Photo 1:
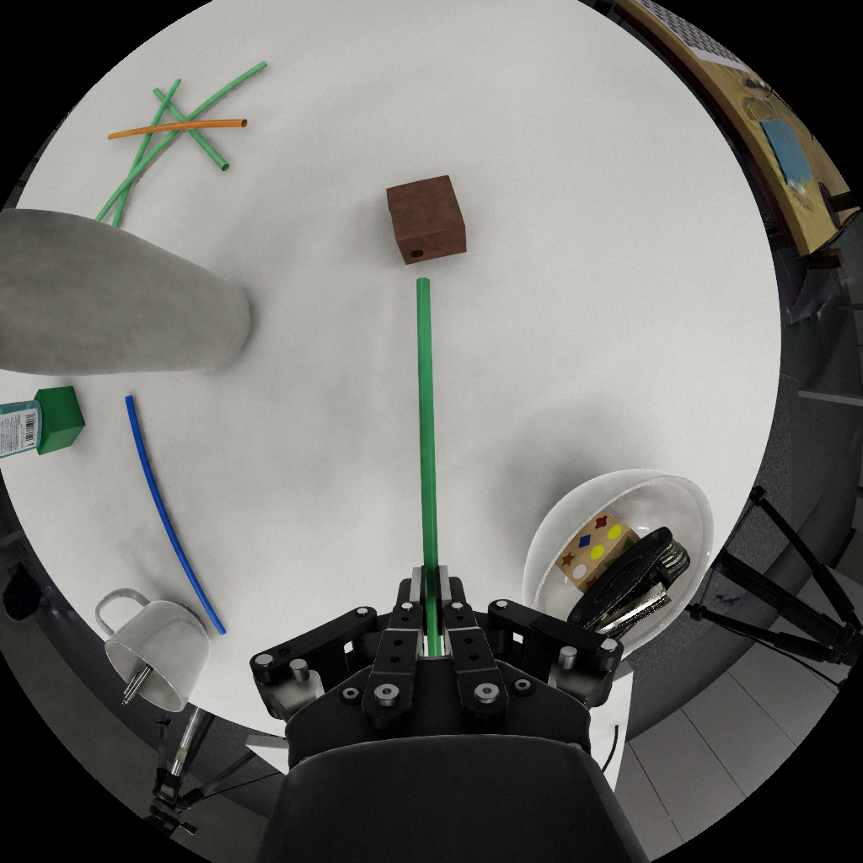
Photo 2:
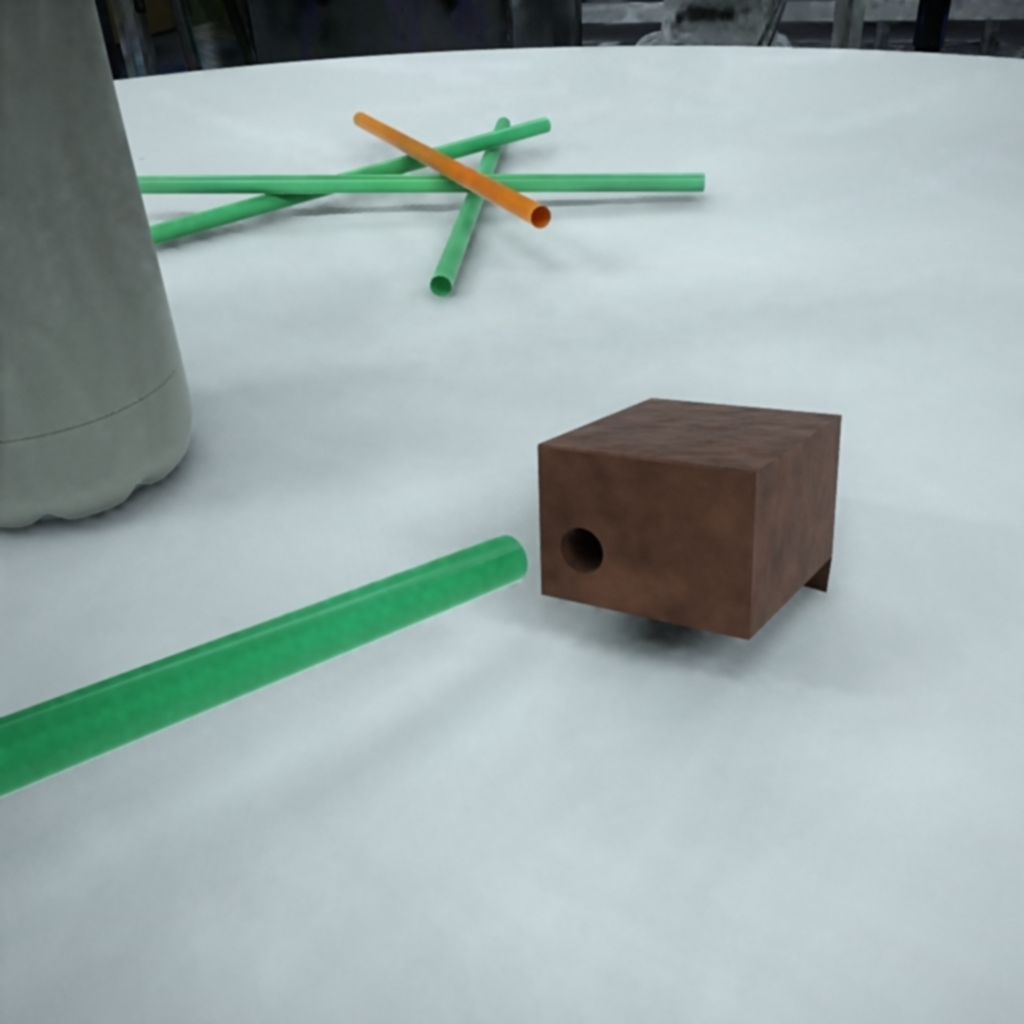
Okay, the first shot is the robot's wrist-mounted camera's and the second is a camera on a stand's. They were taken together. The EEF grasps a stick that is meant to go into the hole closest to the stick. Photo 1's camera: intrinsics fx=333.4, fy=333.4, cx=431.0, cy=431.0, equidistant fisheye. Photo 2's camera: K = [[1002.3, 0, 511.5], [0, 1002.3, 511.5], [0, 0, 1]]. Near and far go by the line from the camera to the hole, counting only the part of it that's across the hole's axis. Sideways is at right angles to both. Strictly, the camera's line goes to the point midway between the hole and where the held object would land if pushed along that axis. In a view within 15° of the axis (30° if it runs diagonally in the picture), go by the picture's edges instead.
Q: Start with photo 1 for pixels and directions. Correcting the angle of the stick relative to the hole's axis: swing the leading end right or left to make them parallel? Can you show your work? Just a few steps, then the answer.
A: Leading end at (423, 280)
50 mm back along its center line: (425, 362)
If it were straight, that would be at (439, 361)
The difference has a component of 14.5 px left
At about 1.88 px/mm, that's 14.5 / 1.88 = 7.7 mm
Its back end leans asin(7.7 / 50) = 9° that way, so its leading end points right
Answer: Left

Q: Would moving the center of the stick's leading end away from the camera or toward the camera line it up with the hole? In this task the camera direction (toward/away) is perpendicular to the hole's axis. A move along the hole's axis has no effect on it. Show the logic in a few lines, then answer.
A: Photo 1: leading end at (423, 280), hole at (416, 253)
Photo 2: leading end at (509, 558), hole at (581, 550)
Let g be the gap along the axis, d the offset away from photo 1's camera, and s the offset to the right in photo 1
s ≈ 0.4 mm
In photo 1 it looks 16.3 mm out along the axis: 0.83 g + 0.56 d = 16.3
In photo 2 it looks -4.8 mm across the axis (down is positive): 0.78 d + 0.63 s = -4.8
Solving: g = 24.0 mm, d = -6.5 mm
Answer: Away
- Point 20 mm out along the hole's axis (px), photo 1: (422, 280)
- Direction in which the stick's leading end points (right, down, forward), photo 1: [-0.03, -1.00, 0.05]
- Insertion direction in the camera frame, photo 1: [-0.19, -0.98, 0.06]
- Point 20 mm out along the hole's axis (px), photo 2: (520, 587)
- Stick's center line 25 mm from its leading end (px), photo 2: (388, 605)
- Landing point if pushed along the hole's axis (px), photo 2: (584, 516)
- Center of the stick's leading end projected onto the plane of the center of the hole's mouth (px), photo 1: (416, 248)

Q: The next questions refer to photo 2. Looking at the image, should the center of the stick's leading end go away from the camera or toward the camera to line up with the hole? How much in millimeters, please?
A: Away, 4.3 mm

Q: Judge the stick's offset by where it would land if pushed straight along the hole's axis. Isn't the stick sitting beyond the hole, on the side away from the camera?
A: No

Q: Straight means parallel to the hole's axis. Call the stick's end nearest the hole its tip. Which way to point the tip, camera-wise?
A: Away from the camera.

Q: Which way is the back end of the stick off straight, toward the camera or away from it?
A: Away from the camera, by 7°.
